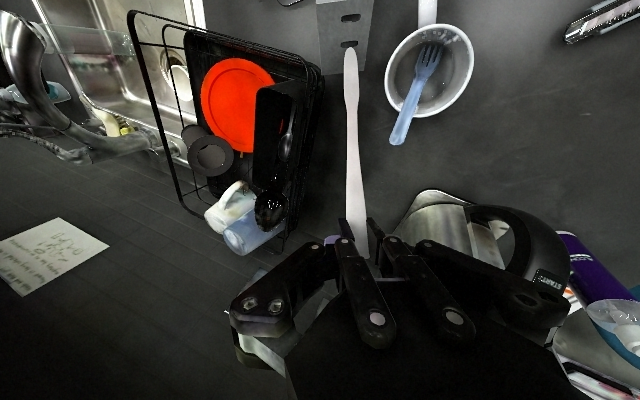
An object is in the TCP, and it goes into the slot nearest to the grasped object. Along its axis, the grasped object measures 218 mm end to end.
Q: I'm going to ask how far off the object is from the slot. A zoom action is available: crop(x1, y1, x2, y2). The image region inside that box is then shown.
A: crop(300, 0, 400, 100)
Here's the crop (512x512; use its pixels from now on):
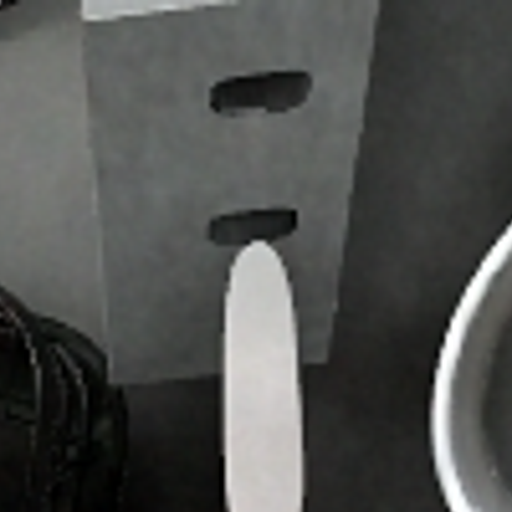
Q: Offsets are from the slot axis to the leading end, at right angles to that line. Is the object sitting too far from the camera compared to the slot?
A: No
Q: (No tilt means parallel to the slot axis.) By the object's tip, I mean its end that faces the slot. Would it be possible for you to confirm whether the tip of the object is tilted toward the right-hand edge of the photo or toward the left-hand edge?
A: It is tilted toward the right-hand edge.
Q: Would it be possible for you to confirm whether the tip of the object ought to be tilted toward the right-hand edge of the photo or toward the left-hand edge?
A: It ought to be tilted toward the left-hand edge.
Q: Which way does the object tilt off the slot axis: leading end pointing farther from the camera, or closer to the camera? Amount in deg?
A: closer, 1°
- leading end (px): (257, 245)
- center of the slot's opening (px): (251, 228)
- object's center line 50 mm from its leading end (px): (264, 432)
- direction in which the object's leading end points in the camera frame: [0.02, -0.96, 0.29]
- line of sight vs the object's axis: 36°
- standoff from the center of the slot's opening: 16 mm
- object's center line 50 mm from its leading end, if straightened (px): (285, 422)
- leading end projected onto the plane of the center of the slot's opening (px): (249, 195)
